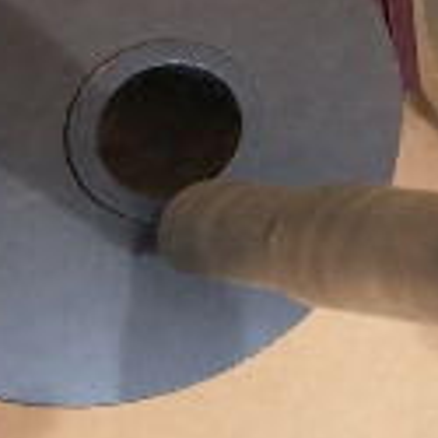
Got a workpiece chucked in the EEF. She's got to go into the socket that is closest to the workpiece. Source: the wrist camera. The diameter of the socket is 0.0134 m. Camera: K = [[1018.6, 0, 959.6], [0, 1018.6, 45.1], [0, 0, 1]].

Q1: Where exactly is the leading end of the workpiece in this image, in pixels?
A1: (204, 226)
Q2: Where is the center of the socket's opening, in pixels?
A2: (174, 129)
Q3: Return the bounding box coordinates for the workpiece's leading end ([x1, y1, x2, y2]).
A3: [151, 179, 252, 275]
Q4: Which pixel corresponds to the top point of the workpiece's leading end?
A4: (215, 178)
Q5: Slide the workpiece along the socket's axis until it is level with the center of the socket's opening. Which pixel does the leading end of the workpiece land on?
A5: (186, 224)
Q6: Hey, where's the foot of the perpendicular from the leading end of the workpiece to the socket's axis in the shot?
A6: (192, 131)
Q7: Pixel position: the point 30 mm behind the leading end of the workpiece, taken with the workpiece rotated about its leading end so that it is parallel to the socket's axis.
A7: (414, 251)
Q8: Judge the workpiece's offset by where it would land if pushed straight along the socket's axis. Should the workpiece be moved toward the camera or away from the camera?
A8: toward the camera
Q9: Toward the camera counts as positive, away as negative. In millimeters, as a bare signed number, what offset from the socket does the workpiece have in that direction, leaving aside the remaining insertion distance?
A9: -3.4
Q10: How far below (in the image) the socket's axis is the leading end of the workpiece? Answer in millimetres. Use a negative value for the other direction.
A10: 9.6
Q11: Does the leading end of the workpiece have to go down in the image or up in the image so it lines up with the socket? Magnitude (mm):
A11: Up, 9.6 mm
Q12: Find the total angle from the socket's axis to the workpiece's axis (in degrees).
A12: 0.7°
